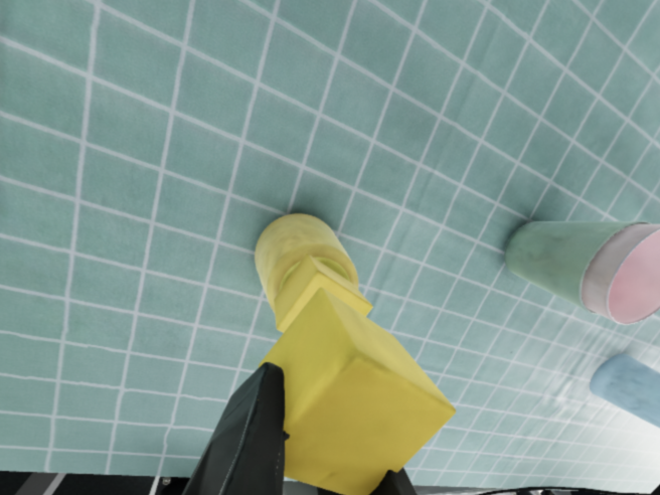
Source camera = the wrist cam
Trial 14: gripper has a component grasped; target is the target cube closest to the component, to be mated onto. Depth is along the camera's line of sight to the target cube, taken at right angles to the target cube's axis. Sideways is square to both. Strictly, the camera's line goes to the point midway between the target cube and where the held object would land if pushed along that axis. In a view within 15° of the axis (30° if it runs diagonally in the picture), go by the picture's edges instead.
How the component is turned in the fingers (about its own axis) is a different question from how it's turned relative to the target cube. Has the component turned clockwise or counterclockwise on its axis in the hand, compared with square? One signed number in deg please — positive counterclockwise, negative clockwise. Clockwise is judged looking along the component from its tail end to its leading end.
-1
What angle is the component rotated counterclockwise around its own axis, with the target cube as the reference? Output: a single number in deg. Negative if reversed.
-2
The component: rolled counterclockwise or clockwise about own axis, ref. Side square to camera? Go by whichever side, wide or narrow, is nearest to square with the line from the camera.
Counterclockwise
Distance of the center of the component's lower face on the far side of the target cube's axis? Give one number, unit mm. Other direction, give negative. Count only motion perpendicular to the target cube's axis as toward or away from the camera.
-8
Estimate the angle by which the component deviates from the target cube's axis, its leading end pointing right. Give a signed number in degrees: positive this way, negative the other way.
0
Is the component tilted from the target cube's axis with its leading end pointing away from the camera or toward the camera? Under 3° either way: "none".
none
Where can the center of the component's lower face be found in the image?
(328, 349)
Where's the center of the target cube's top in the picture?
(326, 317)
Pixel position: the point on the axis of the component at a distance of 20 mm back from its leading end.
(344, 391)
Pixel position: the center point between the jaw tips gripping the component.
(313, 404)
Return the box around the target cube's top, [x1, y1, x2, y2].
[275, 269, 374, 359]
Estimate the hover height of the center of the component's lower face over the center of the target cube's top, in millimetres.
34
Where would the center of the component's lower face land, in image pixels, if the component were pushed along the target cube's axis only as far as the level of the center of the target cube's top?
(312, 308)
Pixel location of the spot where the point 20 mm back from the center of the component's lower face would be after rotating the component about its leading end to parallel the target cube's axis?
(344, 390)
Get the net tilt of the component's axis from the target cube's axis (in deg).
1
